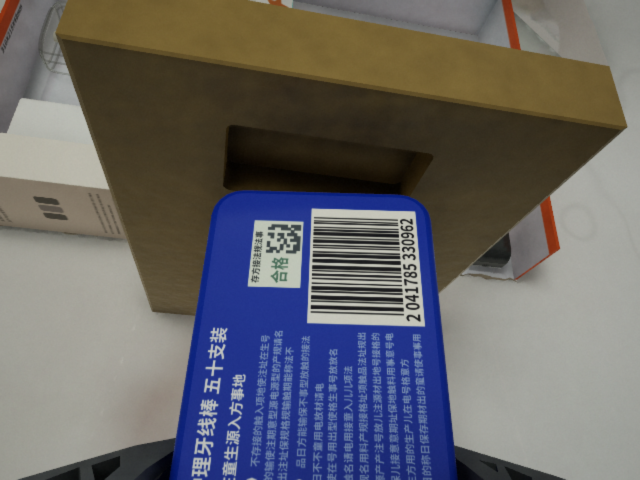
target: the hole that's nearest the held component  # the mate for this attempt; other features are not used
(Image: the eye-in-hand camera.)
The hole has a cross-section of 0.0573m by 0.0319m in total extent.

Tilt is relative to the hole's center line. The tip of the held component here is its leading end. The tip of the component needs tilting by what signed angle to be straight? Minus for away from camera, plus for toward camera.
+4°
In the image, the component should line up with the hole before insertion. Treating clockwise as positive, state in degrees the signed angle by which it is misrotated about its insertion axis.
-10°
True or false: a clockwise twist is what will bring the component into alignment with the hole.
True
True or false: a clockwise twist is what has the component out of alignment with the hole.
False
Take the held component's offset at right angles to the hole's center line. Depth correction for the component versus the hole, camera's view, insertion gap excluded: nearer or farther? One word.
nearer
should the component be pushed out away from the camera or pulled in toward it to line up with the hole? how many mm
pulled in toward the camera, 3.5 mm
